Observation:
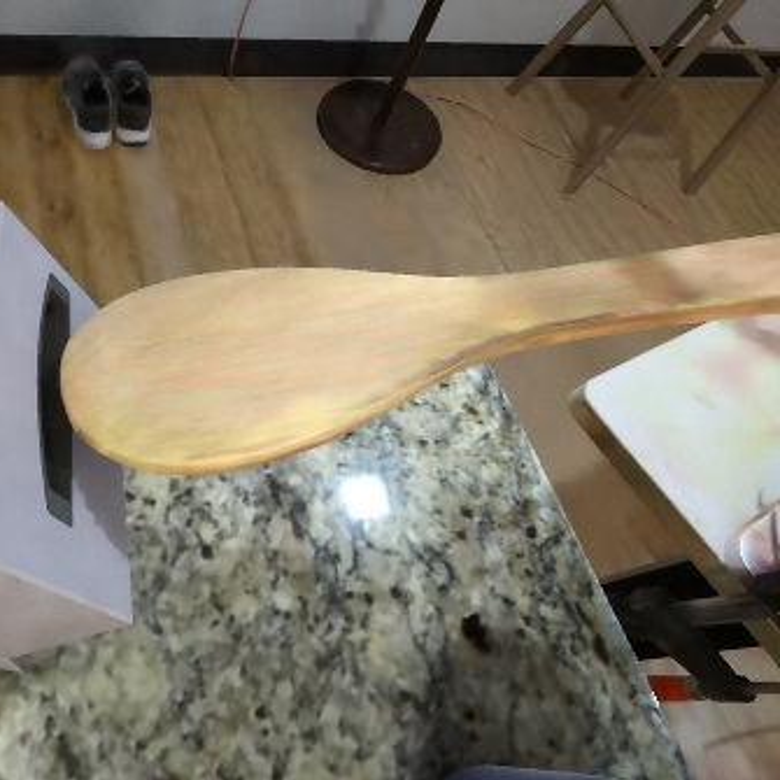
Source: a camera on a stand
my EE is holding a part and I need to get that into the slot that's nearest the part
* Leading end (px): (60, 382)
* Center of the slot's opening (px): (54, 380)
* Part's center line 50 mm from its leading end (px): (259, 354)
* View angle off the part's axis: 79°
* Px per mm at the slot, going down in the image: 4.0
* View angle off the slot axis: 62°
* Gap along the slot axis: 2 mm
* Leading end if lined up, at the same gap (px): (61, 377)

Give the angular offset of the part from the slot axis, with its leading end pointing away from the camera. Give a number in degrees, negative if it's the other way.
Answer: -16

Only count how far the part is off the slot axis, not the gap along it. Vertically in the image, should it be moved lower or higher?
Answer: Higher

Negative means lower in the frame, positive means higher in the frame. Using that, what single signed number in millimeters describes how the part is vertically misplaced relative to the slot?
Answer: -1 mm

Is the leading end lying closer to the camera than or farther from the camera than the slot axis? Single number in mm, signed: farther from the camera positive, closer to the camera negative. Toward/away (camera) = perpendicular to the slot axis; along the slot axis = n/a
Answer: -2

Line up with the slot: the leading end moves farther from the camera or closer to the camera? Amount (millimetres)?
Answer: Farther, 2 mm

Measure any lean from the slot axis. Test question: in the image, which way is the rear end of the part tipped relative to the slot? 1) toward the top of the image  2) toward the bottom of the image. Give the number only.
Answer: 2

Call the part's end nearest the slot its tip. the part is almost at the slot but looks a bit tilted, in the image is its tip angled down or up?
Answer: its tip is angled up.
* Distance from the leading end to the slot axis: 2 mm
